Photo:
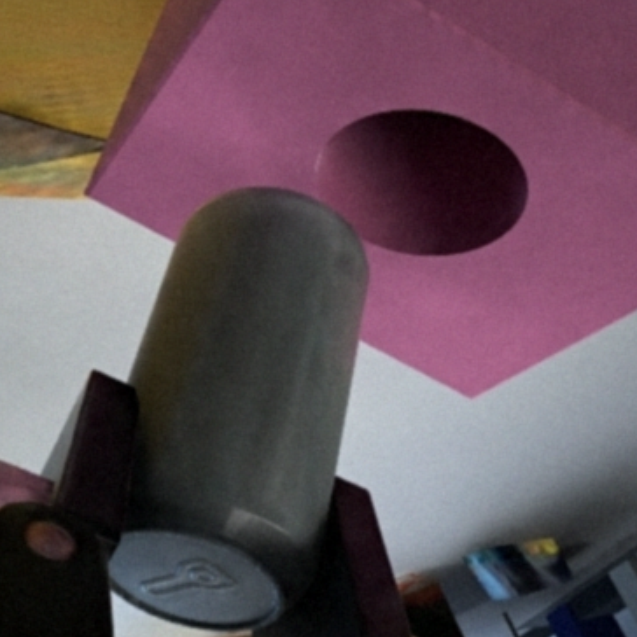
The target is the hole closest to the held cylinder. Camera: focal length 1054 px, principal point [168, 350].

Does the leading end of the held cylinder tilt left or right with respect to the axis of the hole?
Left

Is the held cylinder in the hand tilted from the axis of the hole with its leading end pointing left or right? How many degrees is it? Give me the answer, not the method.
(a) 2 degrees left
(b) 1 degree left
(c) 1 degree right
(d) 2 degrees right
a

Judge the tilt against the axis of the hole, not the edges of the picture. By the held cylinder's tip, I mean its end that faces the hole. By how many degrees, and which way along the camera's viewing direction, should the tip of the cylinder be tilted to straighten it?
7° toward the camera

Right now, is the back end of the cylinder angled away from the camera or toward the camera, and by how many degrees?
Toward the camera, 7 degrees

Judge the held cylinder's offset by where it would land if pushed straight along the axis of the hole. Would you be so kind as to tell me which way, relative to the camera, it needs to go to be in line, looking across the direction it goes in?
Away from the camera

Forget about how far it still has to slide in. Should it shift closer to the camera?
No

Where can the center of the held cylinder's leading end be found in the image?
[273, 256]

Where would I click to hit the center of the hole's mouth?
[418, 188]

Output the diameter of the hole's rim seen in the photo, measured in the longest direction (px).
214

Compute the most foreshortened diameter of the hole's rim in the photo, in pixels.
145

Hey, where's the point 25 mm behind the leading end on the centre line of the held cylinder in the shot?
[239, 387]

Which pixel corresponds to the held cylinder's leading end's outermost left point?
[181, 237]

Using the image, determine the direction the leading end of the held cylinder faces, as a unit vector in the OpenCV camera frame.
[0.24, -0.75, 0.62]

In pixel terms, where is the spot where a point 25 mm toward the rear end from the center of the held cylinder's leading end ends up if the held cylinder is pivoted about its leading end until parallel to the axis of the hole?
[232, 399]
